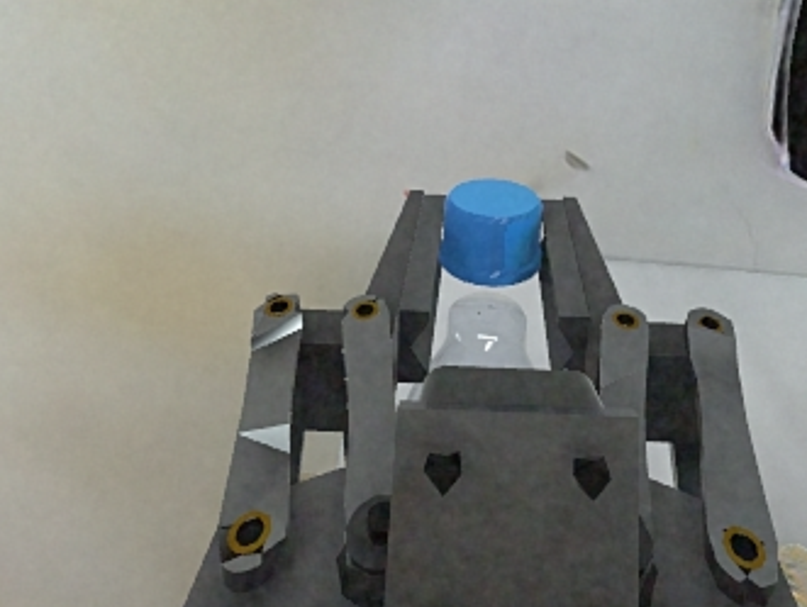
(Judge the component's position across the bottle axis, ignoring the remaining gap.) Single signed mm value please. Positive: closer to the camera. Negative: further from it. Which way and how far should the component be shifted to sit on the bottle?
3.0
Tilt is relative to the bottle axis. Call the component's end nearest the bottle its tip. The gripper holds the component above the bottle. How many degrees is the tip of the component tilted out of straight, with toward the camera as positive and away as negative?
+7°
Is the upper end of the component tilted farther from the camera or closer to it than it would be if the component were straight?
farther
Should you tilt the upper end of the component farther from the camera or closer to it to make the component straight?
closer
